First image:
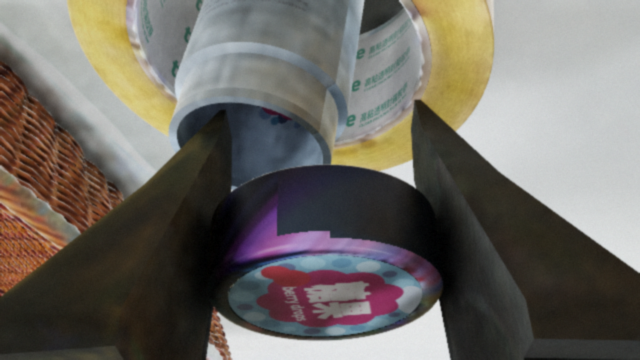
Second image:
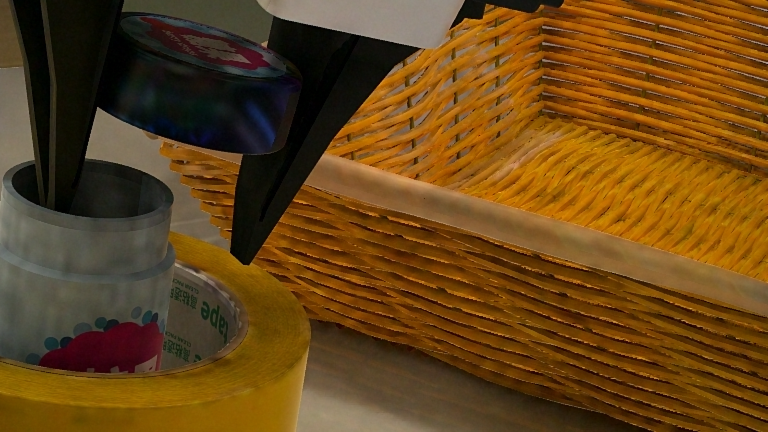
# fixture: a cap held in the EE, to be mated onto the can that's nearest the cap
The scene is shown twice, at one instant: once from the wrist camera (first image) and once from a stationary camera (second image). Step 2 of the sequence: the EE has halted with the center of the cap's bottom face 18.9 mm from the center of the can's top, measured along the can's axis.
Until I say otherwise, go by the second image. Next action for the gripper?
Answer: Swing the cap's rear end 8 deg to the left and 4 deg toward the viewer, pivoting on its leading end. Shift the cap 19.7 mm to the left and 6.0 mm toward the viewer. Then guide it straight on.
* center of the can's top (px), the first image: (249, 151)
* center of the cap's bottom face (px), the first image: (323, 228)
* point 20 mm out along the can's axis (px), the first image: (232, 222)
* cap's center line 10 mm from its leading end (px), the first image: (324, 269)
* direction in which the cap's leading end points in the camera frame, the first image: [-0.02, -0.82, 0.57]
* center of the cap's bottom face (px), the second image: (183, 115)
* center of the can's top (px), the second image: (88, 188)
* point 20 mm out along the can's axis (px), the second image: (98, 108)
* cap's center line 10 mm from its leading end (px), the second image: (195, 75)
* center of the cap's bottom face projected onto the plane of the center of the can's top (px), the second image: (173, 190)
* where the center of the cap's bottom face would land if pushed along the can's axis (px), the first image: (334, 160)
